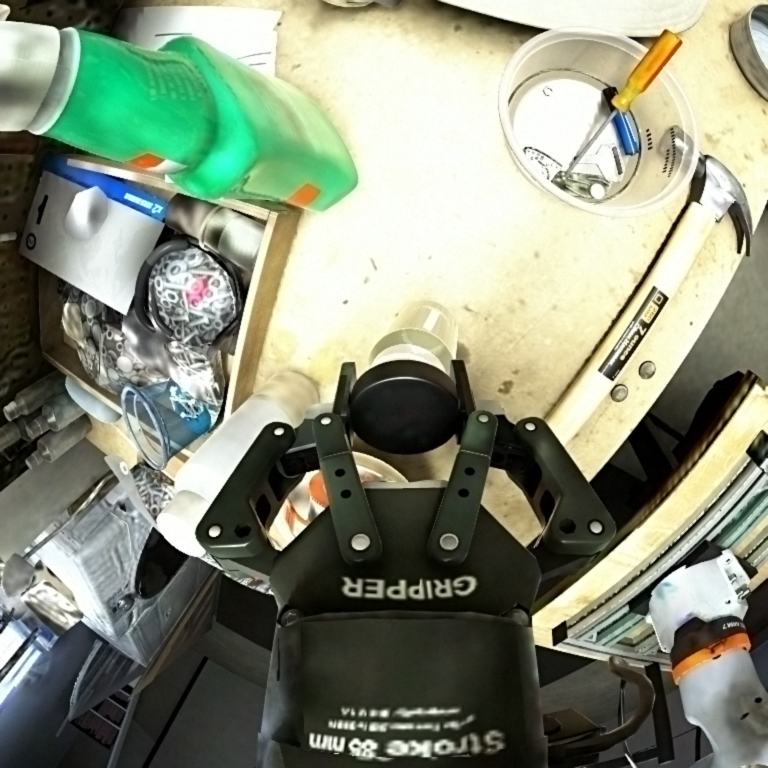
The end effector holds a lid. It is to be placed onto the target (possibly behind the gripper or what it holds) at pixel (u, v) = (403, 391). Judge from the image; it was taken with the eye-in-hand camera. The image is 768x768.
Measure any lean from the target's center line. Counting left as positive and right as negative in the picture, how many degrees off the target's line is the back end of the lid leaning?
-12.0°
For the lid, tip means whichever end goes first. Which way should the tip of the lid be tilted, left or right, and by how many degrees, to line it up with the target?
Right, 12.0 degrees
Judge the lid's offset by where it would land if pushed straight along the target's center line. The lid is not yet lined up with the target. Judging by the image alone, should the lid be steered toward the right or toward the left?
Toward the left
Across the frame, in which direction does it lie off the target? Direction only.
right
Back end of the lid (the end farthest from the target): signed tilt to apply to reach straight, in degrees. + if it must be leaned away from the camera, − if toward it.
-13.2°
